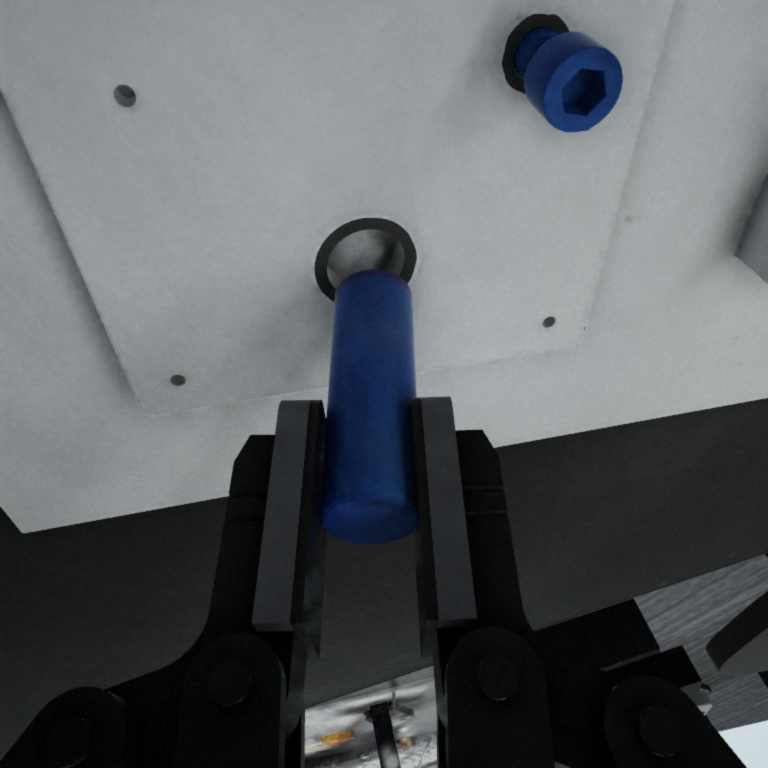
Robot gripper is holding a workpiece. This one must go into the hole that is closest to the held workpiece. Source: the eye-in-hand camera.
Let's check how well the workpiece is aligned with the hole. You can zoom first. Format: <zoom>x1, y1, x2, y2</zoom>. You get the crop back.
<zoom>250, 120, 720, 590</zoom>
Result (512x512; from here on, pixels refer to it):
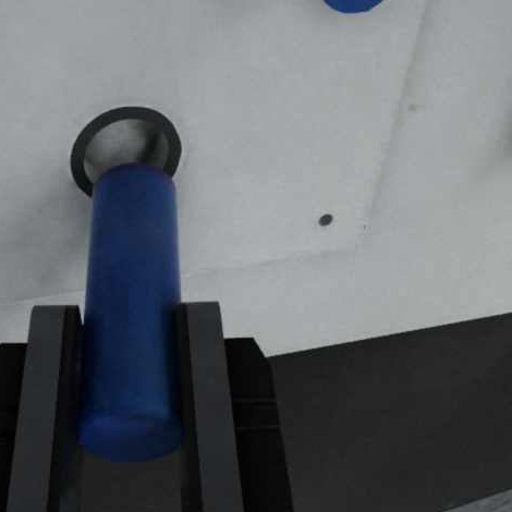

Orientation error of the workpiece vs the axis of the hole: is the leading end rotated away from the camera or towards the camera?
towards

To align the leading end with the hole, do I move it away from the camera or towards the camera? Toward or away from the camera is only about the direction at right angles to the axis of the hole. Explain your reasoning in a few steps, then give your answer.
Leading end at [134, 193], hole at [127, 159]
Gap along the axis ≈ 5.6 mm
Pushed straight in, it lands at [129, 176]
Its miss has a component of 17.5 px away from the camera
Scale that way ≈ 4.24 px/mm
Offset = 17.5 / 4.24 = 4.1 mm
Answer: towards
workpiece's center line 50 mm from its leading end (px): [132, 429]
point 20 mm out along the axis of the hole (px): [149, 222]
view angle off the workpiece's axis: 42 degrees
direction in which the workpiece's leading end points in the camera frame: [0.00, -0.77, 0.64]
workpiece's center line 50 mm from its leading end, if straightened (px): [204, 402]
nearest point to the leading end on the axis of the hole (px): [133, 175]
